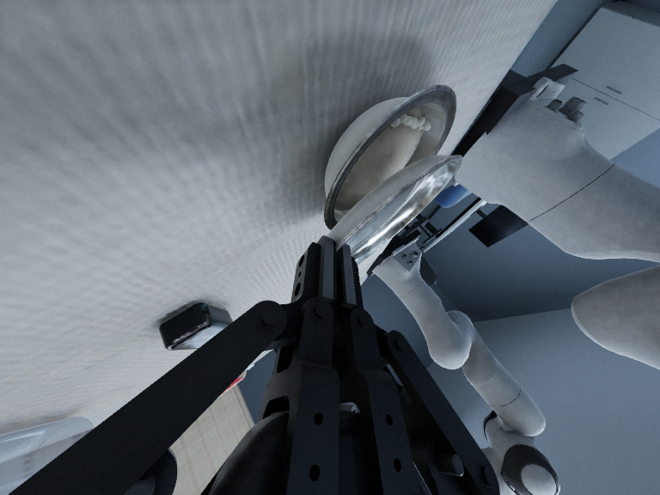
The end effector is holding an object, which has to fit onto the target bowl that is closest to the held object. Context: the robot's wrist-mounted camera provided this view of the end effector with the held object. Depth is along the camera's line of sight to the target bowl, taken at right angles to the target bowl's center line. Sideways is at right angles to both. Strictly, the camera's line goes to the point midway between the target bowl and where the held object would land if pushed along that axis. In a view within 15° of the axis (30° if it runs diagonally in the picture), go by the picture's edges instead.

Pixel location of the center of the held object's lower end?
(369, 220)
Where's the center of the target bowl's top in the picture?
(389, 178)
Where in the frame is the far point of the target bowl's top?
(400, 198)
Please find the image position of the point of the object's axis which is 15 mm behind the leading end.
(381, 234)
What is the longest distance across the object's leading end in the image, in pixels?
152 px
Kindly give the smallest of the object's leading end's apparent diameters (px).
36 px
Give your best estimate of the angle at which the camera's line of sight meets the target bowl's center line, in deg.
68 degrees
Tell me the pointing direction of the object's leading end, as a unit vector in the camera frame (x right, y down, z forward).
[-0.61, -0.75, 0.25]
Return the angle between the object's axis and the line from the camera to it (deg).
77 degrees
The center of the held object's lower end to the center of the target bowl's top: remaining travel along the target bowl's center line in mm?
21.8 mm
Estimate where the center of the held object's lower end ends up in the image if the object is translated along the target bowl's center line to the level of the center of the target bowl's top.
(352, 202)
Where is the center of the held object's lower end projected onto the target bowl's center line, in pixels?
(406, 195)
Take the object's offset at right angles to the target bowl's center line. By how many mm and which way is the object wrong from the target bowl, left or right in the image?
35.1 mm left
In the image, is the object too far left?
Yes
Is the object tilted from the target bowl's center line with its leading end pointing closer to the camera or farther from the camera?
closer
